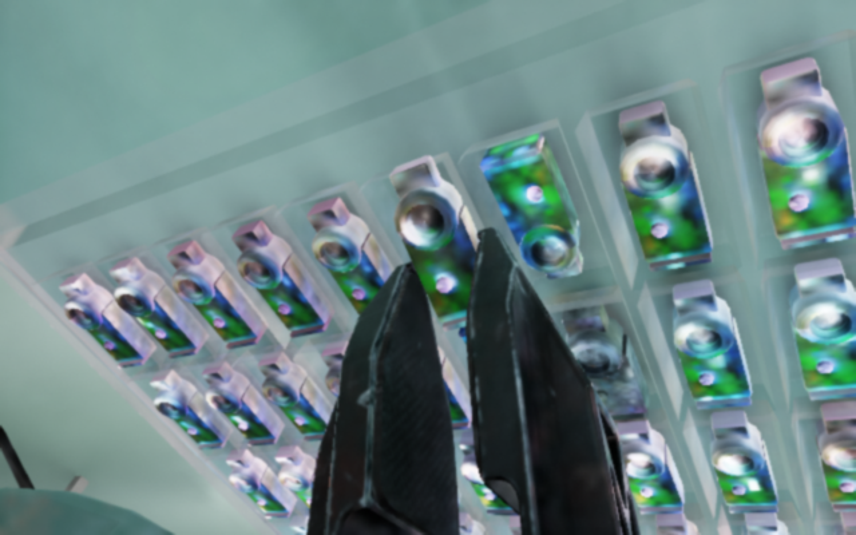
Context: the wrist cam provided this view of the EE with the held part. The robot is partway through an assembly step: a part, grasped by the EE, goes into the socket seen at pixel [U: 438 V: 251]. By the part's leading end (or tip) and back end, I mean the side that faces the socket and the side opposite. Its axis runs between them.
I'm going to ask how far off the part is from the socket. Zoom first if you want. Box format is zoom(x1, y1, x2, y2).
zoom(170, 0, 700, 530)
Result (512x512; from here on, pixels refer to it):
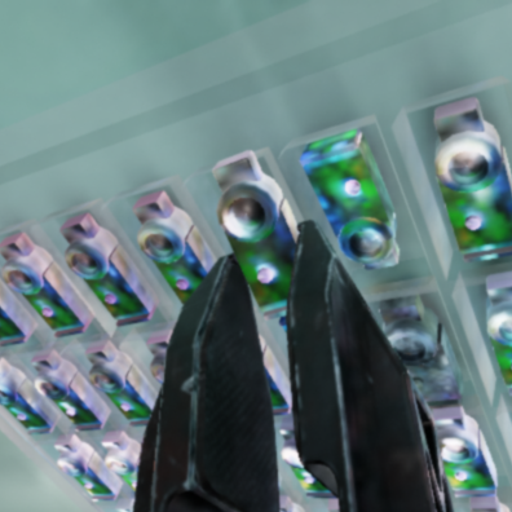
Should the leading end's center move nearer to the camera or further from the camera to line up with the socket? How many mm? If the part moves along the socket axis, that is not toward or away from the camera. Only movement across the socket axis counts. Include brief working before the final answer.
Leading end at (266, 227), socket at (259, 243)
Gap along the axis ≈ 8.9 mm
Pushed straight in, it lands at (276, 203)
Its miss has a component of 42.9 px nearer to the camera
Scale that way ≈ 3.51 px/mm
Offset = 42.9 / 3.51 = 12.2 mm
=> Further, 12.2 mm
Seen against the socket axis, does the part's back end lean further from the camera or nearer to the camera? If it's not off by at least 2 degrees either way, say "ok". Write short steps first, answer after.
If it were straight, the part would be seen about 39° from end-on
It's seen about 24° from end-on
Its back end leans 39 - 24 = 15° nearer to the camera, so its leading end points further from the camera
=> Nearer
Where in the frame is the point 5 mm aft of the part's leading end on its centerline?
(262, 237)
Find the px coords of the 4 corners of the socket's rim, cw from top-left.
(178, 181), (263, 156), (334, 300), (255, 313)
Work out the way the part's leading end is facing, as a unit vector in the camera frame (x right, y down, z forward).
[0.17, -0.42, 0.89]
